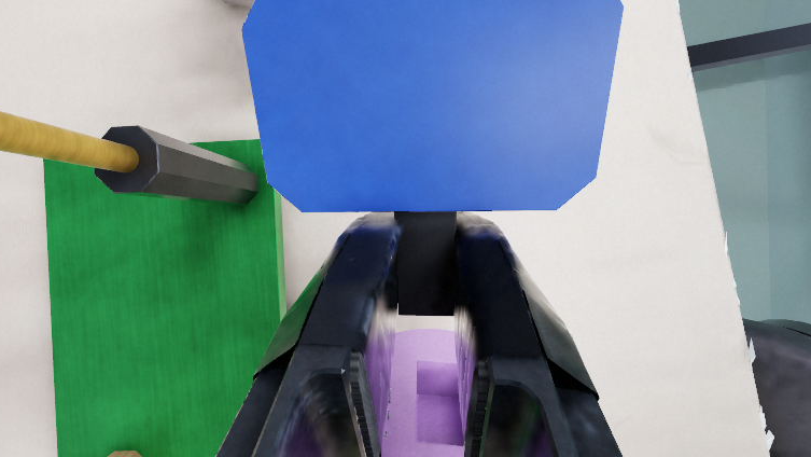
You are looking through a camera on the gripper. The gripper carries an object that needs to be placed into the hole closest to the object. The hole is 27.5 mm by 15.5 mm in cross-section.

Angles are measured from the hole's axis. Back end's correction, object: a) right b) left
a
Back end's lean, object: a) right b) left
b
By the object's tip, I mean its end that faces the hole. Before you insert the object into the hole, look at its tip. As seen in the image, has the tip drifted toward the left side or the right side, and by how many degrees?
The right side, 5 degrees
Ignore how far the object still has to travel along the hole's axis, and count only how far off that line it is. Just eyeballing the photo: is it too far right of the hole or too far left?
It's too far left.
